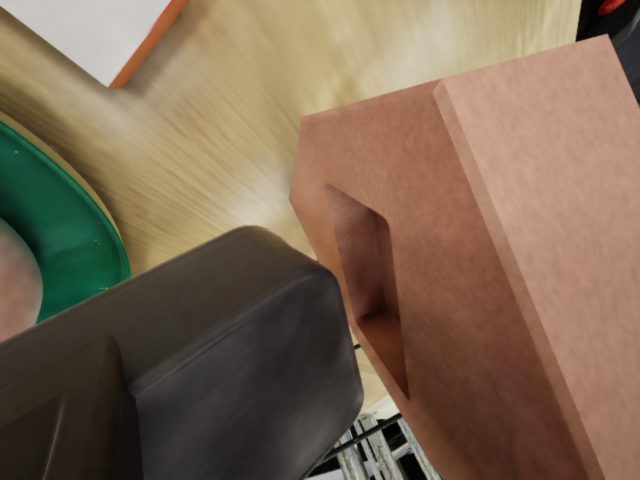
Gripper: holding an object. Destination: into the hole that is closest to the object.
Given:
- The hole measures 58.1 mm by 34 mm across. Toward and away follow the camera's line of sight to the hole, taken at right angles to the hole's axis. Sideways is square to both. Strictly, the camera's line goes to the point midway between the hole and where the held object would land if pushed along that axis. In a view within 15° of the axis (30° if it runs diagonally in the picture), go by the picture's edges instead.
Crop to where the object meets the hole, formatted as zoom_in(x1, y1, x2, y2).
zoom_in(20, 110, 390, 480)
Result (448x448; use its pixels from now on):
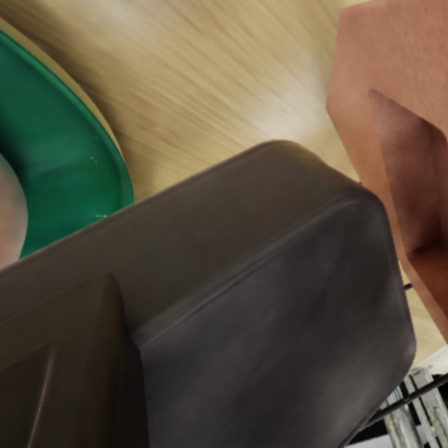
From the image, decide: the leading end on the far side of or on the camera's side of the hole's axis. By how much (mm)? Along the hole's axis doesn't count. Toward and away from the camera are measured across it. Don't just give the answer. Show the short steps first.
Leading end at (363, 246), hole at (418, 220)
Gap along the axis ≈ 13.8 mm
Pushed straight in, it lands at (419, 221)
Its miss has a component of 0.2 px towards the camera
Scale that way ≈ 1.18 px/mm
Offset = 0.2 / 1.18 = 0.2 mm
Answer: camera's side, 0.2 mm
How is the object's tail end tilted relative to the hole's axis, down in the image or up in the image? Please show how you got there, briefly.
Leading end at (363, 246)
30 mm back along its center line: (229, 348)
If it were straight, that would be at (226, 306)
The difference has a component of 37.7 px down in the image
At about 5.76 px/mm, that's 37.7 / 5.76 = 6.5 mm
Its tail end leans asin(6.5 / 30) = 13° that way, so its leading end points up in the image
Answer: down
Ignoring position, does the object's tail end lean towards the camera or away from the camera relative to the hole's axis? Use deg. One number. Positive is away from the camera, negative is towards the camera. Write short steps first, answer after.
If it were straight, the object would be seen about 86° from end-on
It's seen about 72° from end-on
Its tail end leans 86 - 72 = 14° towards the camera, so its leading end points away from the camera
Answer: -14
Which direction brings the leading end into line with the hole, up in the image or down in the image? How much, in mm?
up, 0.5 mm
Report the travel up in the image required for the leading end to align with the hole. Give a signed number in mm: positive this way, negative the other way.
0.5
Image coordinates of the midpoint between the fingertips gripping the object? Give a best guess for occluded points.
(168, 400)
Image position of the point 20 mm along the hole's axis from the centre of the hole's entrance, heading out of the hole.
(336, 255)
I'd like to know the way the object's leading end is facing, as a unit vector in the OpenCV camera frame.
[0.77, -0.44, 0.46]
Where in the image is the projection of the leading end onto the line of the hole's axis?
(363, 244)
